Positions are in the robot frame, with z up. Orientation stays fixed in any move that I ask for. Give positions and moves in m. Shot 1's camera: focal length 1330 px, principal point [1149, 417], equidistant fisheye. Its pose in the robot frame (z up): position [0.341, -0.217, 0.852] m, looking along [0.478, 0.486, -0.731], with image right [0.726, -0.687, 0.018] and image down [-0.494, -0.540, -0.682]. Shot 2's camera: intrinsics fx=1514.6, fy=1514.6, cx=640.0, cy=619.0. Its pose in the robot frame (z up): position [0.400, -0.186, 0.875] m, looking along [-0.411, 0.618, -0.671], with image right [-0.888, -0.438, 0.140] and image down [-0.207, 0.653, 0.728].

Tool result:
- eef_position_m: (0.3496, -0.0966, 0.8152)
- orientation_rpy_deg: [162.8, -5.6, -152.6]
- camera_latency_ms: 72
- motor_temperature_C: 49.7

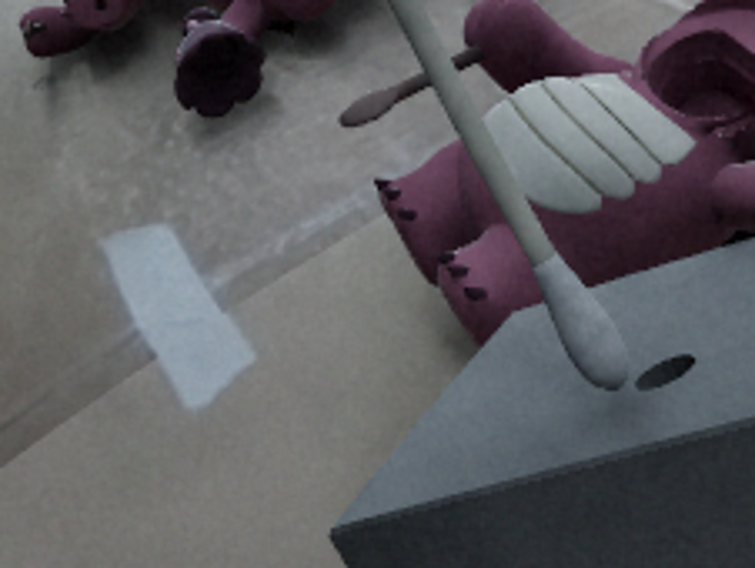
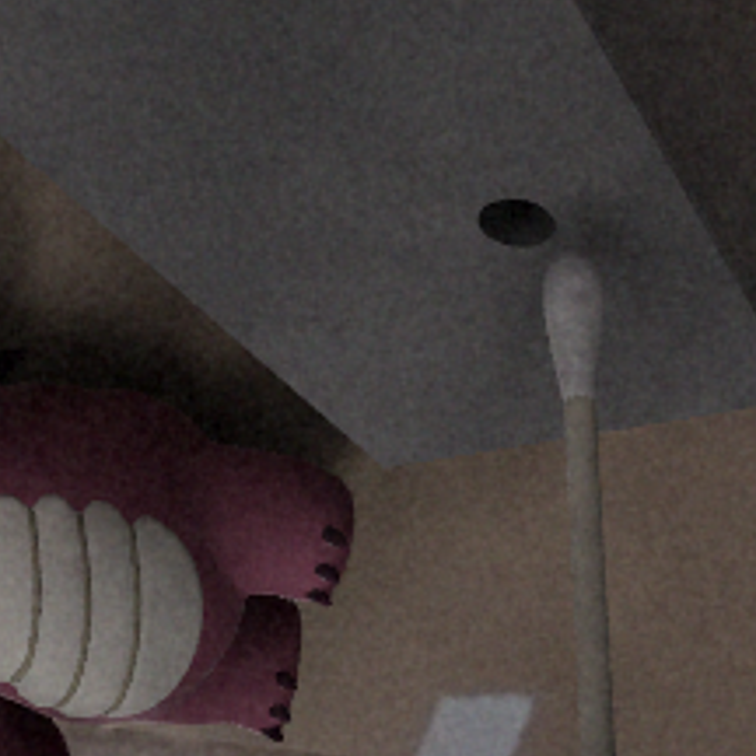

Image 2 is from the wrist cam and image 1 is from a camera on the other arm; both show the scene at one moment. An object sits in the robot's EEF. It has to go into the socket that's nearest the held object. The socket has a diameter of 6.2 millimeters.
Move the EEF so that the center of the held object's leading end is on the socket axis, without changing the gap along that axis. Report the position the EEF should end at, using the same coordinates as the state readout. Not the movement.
(0.3542, -0.0960, 0.8150)
